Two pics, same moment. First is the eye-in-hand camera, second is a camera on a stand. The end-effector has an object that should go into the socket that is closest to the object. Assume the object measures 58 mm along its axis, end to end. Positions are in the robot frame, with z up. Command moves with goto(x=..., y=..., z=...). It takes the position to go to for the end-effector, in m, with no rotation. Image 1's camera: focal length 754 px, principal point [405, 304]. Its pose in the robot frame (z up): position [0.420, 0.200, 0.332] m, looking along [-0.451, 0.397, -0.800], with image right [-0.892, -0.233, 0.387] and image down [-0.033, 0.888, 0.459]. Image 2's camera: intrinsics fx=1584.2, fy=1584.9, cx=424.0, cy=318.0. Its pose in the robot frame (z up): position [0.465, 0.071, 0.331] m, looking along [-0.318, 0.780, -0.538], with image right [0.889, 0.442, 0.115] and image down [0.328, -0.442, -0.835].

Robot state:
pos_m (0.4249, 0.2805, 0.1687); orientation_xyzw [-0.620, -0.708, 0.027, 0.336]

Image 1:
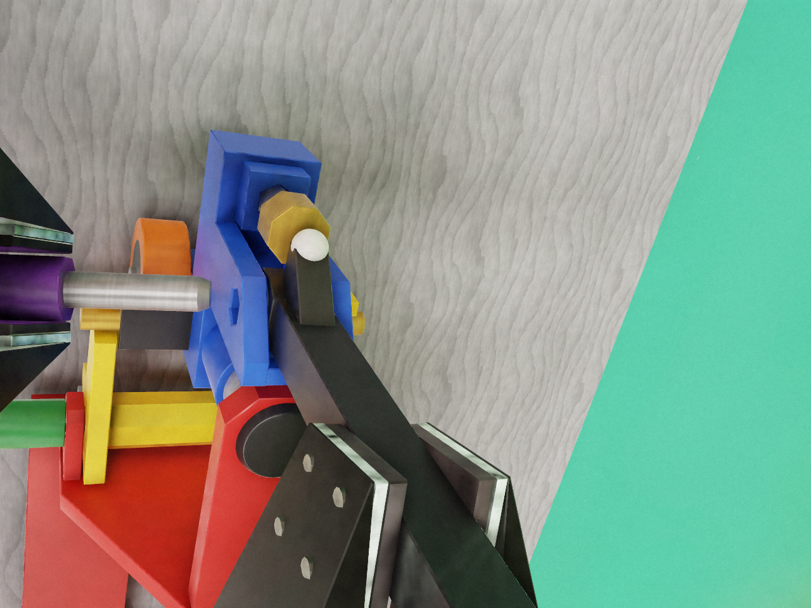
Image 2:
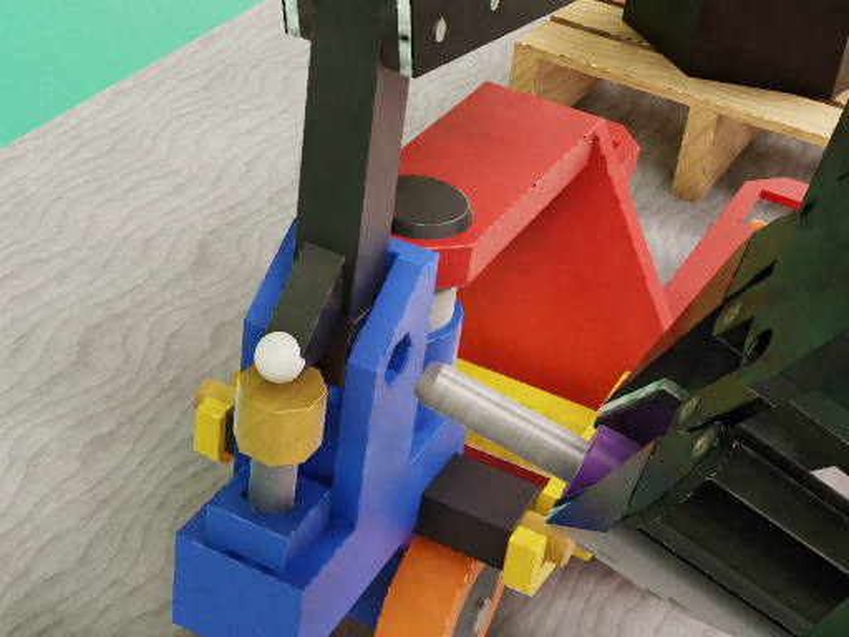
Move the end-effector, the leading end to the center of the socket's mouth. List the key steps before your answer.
Now at (0.4249, 0.2805, 0.1687)
Move by (-0.0061, 0.0033, -0.0010)
x: 0.4249 - 0.0061 = 0.4188
y: 0.2805 + 0.0033 = 0.2838
z: 0.1687 - 0.0010 = 0.1677
Answer: goto(x=0.4188, y=0.2838, z=0.1677)
